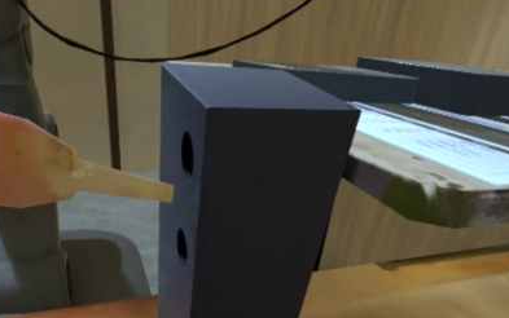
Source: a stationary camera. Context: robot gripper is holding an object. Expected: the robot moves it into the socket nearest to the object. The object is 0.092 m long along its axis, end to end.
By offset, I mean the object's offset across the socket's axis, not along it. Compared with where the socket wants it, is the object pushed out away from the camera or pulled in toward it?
Pushed out
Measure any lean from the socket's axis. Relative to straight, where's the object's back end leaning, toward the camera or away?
It's leaning away from the camera.
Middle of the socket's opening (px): (187, 156)
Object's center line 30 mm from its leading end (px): (10, 166)
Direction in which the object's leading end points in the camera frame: [0.96, 0.12, 0.25]
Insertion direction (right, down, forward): [0.92, -0.12, 0.36]
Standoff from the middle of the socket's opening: 0.0030 m
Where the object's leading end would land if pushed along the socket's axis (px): (187, 192)
